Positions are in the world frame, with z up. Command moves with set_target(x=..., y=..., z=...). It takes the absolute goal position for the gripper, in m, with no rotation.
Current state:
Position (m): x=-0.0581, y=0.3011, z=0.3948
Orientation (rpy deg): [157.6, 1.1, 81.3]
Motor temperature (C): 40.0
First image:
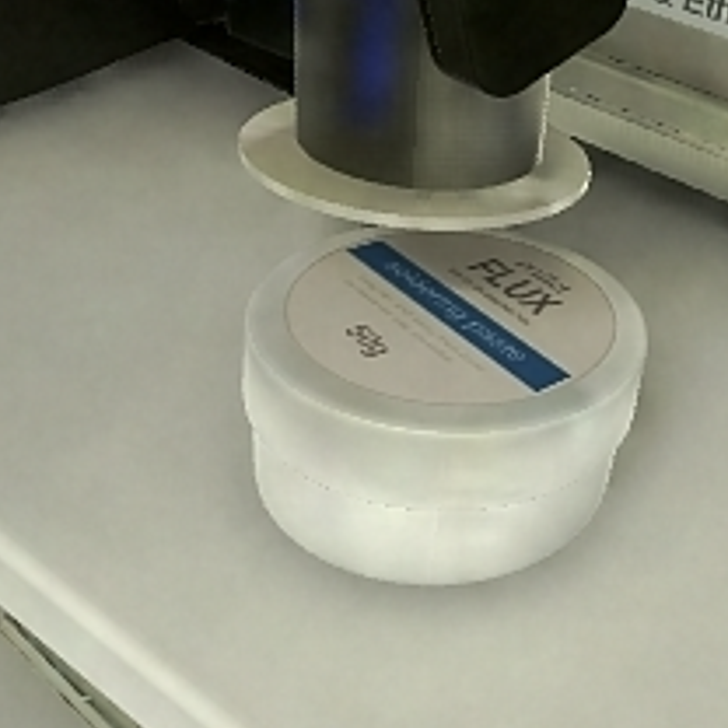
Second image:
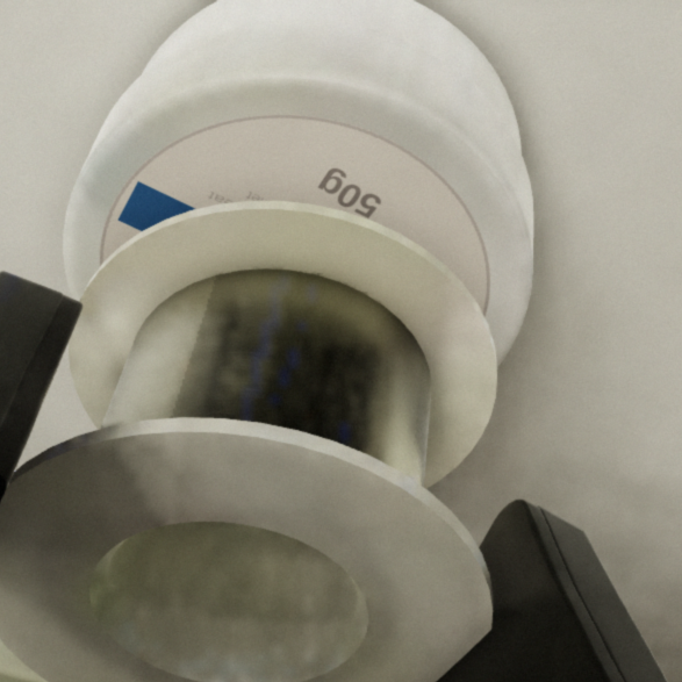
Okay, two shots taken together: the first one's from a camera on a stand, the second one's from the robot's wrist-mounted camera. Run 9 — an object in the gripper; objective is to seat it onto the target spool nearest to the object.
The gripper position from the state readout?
x=-0.0581, y=0.3011, z=0.3948
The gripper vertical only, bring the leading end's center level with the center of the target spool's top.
set_target(x=-0.0581, y=0.3011, z=0.3670)
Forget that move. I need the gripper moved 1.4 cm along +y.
set_target(x=-0.0581, y=0.3151, z=0.3948)
